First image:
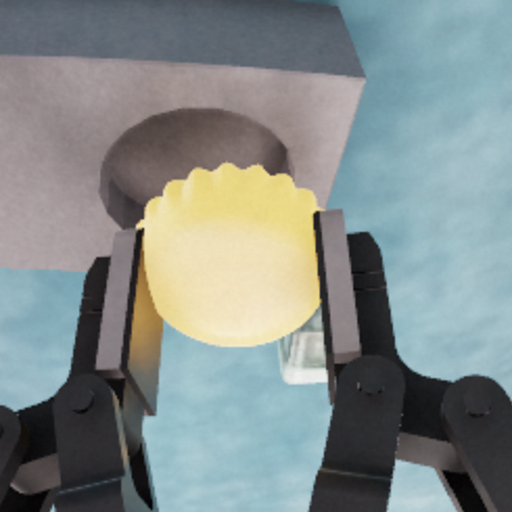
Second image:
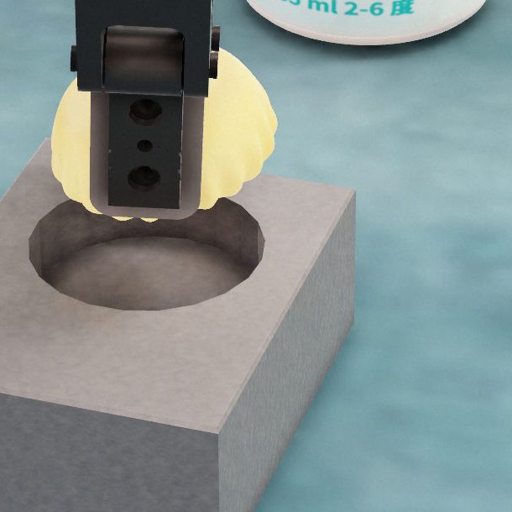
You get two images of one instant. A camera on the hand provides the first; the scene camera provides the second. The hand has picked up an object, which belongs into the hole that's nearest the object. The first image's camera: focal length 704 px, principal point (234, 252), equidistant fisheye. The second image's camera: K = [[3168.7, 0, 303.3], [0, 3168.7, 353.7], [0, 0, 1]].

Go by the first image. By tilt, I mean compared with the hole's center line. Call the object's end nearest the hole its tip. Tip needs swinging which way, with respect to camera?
Toward the camera.
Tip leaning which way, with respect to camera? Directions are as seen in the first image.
Away from the camera.
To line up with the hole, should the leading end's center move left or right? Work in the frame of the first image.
Left
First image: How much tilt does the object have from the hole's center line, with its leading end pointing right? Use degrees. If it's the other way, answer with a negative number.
+6
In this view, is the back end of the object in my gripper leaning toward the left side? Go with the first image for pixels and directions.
Yes
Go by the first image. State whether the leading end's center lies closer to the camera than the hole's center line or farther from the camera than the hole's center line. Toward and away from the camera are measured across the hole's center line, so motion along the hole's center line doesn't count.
Farther
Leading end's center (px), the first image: (236, 239)
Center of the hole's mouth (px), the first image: (196, 186)
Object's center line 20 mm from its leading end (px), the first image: (233, 297)
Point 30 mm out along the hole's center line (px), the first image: (201, 280)
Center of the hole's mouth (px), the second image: (146, 244)
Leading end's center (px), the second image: (168, 160)
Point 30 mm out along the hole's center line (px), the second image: (142, 119)
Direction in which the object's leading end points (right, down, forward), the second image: [0.17, 0.76, 0.62]
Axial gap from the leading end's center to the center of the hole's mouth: 15 mm
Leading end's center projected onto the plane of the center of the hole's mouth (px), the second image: (170, 223)
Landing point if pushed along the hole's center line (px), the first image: (232, 194)
